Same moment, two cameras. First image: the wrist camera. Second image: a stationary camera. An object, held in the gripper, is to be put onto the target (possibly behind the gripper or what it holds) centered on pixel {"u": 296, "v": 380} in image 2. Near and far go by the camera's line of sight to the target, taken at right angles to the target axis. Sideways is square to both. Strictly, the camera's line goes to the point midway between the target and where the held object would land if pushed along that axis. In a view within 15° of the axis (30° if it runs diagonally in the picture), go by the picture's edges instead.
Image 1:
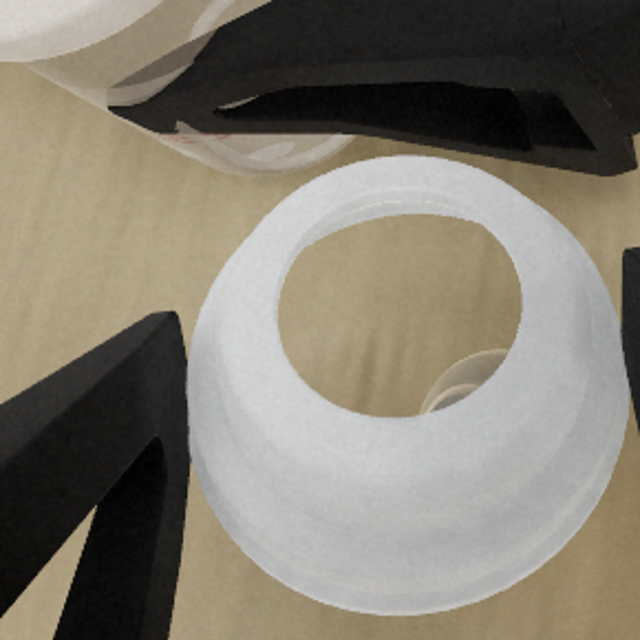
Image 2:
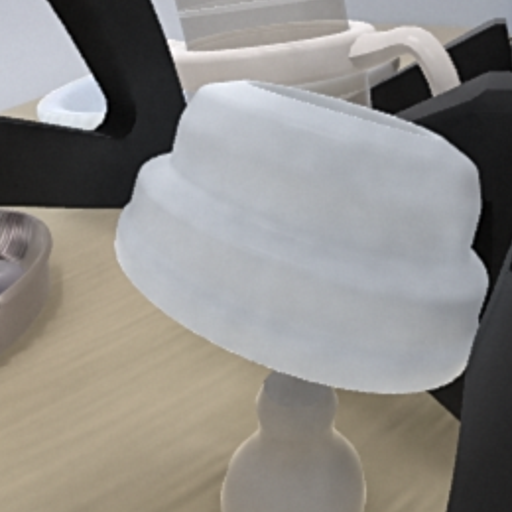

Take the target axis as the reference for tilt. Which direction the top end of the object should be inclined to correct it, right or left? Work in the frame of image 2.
It should be inclined to the left.
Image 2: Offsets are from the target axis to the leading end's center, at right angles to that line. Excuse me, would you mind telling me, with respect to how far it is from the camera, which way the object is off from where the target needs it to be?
Too far from the camera
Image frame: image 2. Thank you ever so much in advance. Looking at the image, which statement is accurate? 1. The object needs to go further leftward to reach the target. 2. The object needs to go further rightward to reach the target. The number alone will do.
1
